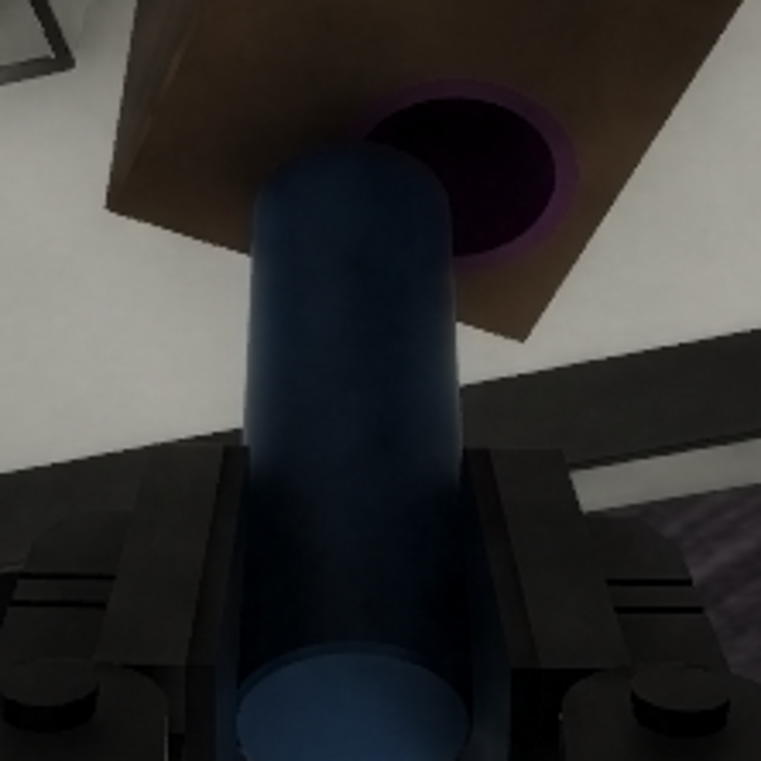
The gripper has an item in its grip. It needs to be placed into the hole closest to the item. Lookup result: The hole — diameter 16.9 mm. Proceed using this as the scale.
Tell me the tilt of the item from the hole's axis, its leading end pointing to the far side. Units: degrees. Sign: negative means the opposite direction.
-1

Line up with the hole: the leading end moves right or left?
Right

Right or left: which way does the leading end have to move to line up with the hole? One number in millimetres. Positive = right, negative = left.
8.3

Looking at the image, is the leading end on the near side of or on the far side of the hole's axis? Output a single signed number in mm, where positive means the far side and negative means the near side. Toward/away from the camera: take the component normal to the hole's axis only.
1.7

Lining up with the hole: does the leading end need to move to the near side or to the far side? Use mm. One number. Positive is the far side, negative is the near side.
-1.7

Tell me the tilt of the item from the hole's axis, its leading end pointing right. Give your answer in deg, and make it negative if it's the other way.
-1

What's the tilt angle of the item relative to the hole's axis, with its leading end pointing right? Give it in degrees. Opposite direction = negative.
-1

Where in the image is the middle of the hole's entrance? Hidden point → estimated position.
(452, 179)

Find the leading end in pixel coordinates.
(351, 211)

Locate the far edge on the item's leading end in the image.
(353, 283)

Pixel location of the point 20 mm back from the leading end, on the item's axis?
(352, 388)

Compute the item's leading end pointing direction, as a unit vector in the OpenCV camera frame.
[-0.01, -0.61, 0.79]

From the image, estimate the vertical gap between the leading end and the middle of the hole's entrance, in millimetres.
2.0

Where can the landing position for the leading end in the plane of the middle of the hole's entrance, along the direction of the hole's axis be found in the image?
(352, 195)
